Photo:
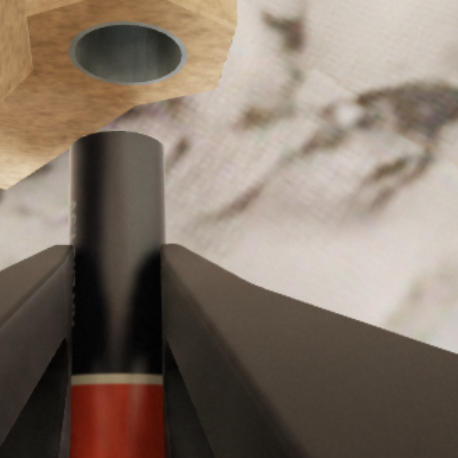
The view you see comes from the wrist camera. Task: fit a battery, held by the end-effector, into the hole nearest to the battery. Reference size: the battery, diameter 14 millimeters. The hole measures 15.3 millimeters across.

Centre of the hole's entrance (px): (127, 55)
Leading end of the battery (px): (116, 146)
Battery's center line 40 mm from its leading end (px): (118, 428)
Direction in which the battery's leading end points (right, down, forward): [0.00, -0.95, 0.30]
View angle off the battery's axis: 69°
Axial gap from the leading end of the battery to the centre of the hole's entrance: 10.2 mm
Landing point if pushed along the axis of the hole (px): (120, 85)
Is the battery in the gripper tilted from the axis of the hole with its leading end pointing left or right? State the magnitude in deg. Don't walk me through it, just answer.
Left, 3°
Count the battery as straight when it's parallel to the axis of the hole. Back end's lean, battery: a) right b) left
a
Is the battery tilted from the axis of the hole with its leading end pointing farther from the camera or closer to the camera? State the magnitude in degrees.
Closer, 4°
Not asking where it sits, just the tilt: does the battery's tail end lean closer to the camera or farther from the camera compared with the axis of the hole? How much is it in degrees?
Farther, 4°
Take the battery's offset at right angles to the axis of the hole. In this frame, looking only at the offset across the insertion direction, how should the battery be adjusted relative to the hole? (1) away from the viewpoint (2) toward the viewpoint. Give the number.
2
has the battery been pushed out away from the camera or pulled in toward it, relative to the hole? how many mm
pushed out away from the camera, 8.7 mm
